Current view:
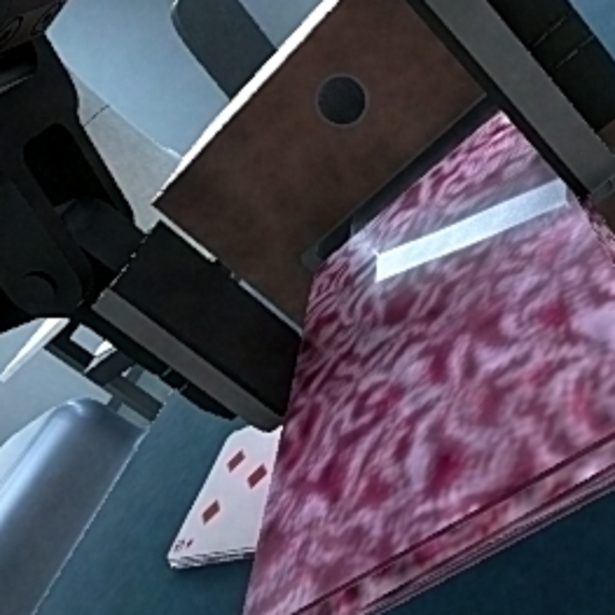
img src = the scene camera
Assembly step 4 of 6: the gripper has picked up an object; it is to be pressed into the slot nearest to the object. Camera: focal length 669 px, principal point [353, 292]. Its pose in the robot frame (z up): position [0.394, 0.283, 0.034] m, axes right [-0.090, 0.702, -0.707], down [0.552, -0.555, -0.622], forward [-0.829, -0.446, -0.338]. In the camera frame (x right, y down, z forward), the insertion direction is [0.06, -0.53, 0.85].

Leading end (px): [418, 198]
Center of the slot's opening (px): [421, 181]
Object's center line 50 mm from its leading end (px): [428, 335]
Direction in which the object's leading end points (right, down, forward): [0.05, -0.52, 0.85]
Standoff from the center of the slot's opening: 15 mm
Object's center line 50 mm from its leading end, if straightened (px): [425, 337]
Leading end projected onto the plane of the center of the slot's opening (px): [416, 171]
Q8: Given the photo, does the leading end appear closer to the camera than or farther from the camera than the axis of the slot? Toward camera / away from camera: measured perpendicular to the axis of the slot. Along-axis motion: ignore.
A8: Closer
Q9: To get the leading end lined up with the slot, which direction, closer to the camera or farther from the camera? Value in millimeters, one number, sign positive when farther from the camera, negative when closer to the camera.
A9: 3
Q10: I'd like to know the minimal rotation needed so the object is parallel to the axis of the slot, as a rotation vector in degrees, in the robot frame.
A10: [0, 0, -1]
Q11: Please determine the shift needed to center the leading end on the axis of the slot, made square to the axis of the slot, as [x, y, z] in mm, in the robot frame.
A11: [0.0, -0.9, -2.7]
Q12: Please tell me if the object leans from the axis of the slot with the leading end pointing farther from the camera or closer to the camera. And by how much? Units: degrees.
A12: 0°
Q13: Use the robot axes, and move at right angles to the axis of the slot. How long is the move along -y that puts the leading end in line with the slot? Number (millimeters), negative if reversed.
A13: 1
